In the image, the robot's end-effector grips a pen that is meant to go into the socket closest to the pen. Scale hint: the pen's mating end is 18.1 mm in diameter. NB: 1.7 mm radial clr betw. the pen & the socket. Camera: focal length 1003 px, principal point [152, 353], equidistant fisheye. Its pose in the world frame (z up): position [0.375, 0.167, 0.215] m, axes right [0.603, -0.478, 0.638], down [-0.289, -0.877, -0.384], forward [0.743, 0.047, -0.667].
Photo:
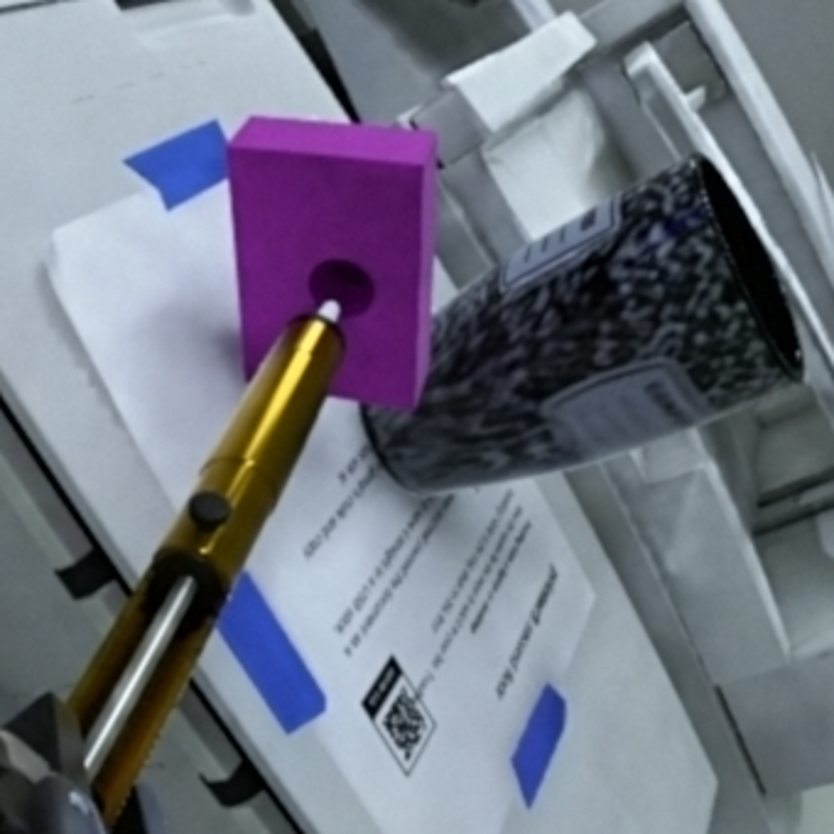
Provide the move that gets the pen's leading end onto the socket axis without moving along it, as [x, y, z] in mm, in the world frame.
[0.0, 0.0, 0.1]
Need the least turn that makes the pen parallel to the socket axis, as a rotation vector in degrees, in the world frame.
[2, -5, 3]
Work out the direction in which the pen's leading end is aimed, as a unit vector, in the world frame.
[0.95, 0.29, -0.09]
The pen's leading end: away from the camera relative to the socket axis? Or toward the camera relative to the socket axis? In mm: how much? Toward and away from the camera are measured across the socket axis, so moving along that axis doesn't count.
Away, 0.1 mm
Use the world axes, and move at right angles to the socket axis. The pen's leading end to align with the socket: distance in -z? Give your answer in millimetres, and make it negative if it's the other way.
-0.1
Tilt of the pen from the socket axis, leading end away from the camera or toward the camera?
Away
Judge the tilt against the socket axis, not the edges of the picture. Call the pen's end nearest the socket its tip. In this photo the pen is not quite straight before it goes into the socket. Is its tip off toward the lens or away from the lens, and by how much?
Away from the lens, 6°
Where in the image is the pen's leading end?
[331, 308]
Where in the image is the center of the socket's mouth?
[341, 289]
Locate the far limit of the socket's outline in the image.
[329, 313]
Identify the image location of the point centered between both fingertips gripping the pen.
[59, 775]
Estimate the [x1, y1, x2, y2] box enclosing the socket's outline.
[308, 259, 374, 317]
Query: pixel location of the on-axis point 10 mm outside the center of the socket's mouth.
[332, 306]
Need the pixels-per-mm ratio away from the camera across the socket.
2.6
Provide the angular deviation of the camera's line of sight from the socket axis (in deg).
36°
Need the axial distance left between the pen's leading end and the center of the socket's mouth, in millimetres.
11.3 mm
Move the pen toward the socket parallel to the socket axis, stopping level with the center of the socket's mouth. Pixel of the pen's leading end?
[341, 289]
